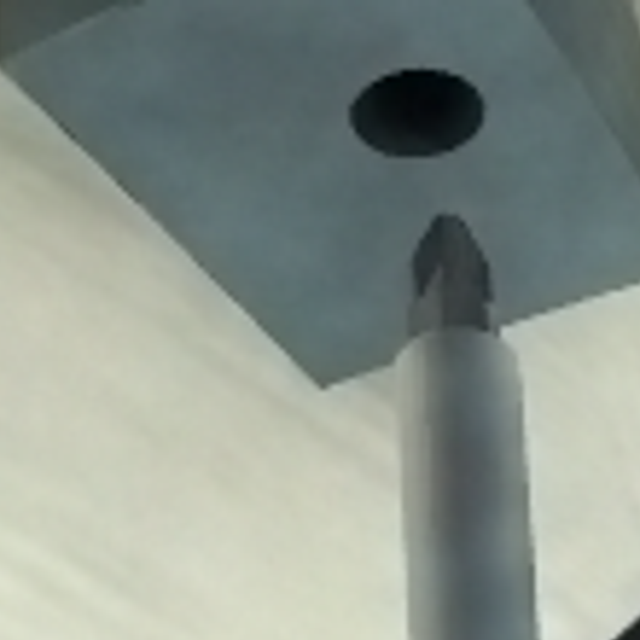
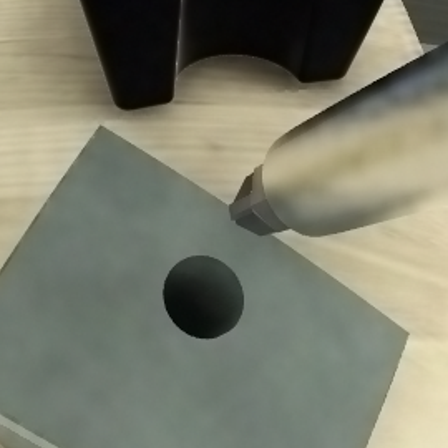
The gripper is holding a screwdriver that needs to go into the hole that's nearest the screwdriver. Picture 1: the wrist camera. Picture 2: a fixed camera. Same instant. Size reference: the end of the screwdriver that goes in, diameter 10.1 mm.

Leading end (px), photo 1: (446, 219)
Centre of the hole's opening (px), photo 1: (417, 114)
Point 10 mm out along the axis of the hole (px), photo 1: (430, 189)
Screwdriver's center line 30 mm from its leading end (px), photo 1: (467, 526)
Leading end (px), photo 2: (238, 214)
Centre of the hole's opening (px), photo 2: (204, 296)
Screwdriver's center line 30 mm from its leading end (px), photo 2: (429, 135)
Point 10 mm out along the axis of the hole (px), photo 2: (232, 278)
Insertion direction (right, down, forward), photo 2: [-0.29, 0.14, 0.95]
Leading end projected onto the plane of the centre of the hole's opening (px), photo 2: (184, 261)
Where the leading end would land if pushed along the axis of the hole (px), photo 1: (422, 71)

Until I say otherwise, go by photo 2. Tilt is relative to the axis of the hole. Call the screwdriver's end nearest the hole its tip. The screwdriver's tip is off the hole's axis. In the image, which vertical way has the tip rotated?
Up

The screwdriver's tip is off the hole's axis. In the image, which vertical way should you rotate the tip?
Down

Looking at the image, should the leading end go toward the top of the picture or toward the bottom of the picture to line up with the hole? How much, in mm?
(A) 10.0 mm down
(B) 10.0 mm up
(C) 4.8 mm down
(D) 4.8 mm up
C

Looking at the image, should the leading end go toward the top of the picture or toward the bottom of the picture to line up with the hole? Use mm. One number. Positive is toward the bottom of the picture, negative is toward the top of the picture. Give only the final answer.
4.8

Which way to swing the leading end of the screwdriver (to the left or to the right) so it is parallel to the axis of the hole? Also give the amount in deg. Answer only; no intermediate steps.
Right, 3°

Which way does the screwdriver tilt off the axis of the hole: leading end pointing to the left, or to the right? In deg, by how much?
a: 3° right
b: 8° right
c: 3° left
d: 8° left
c
